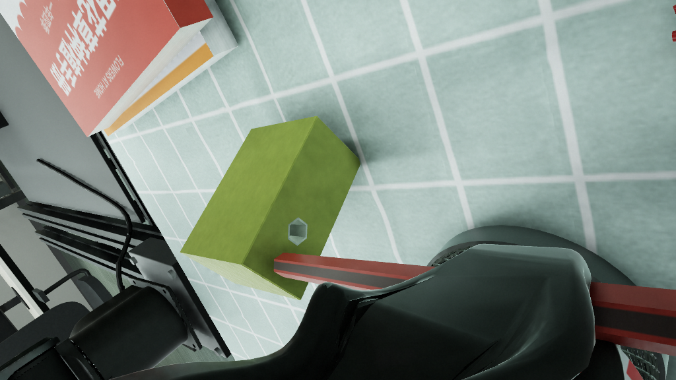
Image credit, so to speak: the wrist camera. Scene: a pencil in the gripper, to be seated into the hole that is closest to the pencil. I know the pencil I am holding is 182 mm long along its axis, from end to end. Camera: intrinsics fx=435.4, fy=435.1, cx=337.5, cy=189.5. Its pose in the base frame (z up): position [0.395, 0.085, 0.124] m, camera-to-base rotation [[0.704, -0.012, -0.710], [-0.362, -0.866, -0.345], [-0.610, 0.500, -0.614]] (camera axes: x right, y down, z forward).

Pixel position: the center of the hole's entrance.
(297, 231)
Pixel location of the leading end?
(283, 264)
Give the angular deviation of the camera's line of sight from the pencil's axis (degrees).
26 degrees
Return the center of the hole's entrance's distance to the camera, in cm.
15.9 cm
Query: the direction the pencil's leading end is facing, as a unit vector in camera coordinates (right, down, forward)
[-0.54, 0.08, 0.84]
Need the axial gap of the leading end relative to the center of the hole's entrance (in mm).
7 mm
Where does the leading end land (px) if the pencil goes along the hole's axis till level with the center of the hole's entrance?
(270, 262)
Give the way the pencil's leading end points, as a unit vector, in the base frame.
[-0.98, -0.16, -0.14]
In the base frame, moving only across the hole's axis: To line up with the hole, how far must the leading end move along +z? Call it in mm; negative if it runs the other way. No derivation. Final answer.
-15
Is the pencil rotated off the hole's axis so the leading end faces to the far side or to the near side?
far side
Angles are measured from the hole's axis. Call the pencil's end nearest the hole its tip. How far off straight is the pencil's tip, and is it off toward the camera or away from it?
12°, away from the camera
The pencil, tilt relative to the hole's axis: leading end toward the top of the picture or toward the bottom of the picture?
down
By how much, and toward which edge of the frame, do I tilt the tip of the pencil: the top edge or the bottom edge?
2° toward the top edge
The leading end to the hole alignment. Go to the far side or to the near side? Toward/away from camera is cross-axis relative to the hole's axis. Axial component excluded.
far side
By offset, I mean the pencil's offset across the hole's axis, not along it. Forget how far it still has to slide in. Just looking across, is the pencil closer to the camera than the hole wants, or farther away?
closer
